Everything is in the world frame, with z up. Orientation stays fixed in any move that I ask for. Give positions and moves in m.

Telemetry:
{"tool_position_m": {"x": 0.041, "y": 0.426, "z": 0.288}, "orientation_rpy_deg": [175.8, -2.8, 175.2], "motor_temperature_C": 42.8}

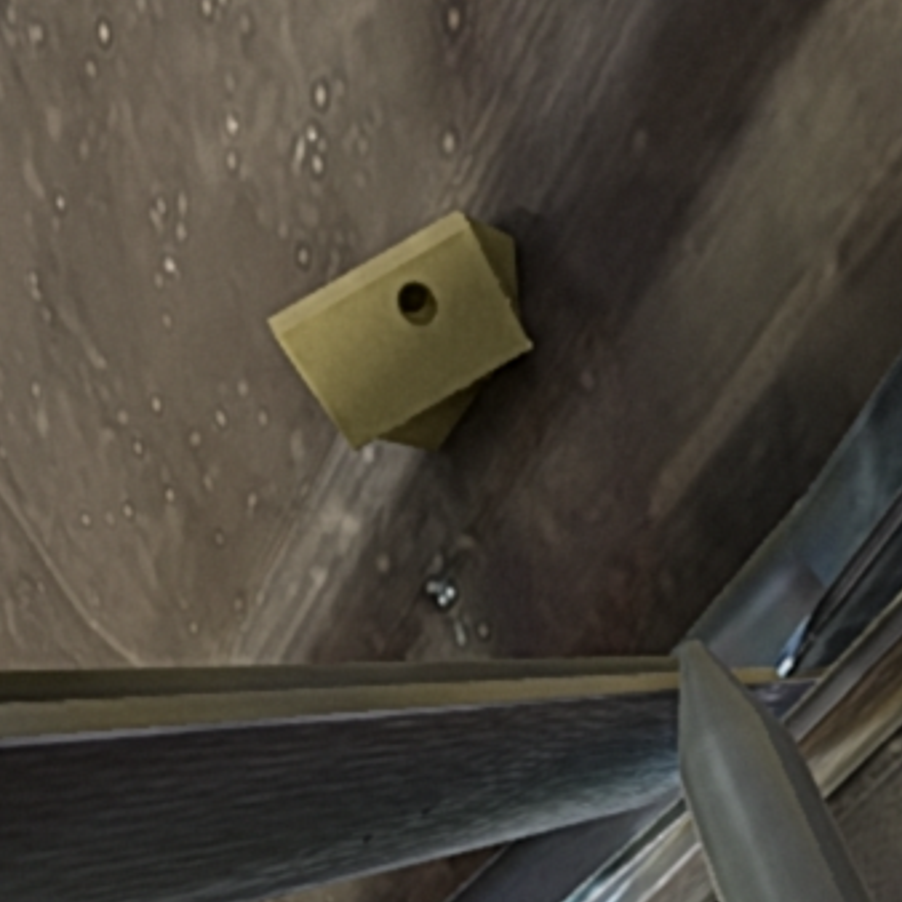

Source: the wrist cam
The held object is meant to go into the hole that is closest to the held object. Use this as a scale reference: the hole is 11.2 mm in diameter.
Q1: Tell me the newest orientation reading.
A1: [175.8, -2.8, 175.2]
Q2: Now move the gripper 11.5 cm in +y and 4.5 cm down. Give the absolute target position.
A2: {"x": 0.041, "y": 0.541, "z": 0.243}
